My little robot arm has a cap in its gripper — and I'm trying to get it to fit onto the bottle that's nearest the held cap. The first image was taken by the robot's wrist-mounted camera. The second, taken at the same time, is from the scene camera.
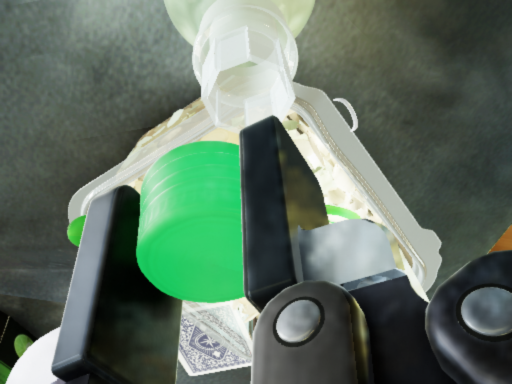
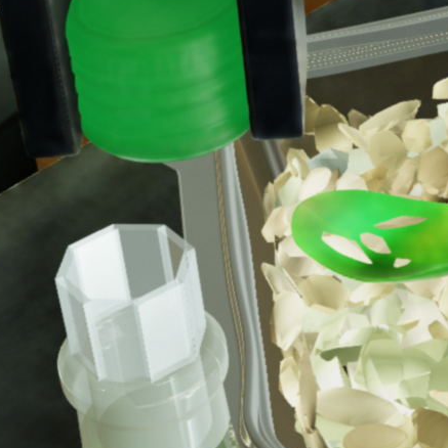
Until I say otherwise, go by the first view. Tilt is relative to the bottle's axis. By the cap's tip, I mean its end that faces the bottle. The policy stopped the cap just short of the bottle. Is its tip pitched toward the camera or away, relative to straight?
Its tip is pitched toward the camera.

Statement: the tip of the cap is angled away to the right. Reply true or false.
false

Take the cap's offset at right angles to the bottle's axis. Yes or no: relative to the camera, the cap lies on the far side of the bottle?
Yes

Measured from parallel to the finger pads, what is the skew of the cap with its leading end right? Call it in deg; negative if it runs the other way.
-1

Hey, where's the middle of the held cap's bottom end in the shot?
[210, 189]

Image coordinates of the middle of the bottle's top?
[248, 97]

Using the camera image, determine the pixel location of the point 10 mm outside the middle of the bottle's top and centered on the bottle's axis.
[250, 123]

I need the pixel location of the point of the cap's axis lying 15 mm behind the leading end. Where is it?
[212, 248]

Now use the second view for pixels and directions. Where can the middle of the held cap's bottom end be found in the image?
[175, 118]

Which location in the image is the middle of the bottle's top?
[124, 263]

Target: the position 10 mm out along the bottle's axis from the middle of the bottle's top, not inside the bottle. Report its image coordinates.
[114, 206]

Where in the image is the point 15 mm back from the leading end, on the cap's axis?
[158, 18]

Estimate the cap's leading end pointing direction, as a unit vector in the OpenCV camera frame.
[0.15, 0.79, 0.60]

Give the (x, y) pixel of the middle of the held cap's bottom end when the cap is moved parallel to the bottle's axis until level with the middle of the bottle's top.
[195, 252]

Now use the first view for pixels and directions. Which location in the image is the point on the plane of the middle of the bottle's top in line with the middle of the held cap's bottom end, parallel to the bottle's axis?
[211, 122]

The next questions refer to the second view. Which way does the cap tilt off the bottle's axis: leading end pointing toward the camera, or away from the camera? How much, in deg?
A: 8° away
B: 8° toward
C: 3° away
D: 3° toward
D

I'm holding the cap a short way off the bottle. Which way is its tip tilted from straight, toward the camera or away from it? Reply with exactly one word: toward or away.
toward
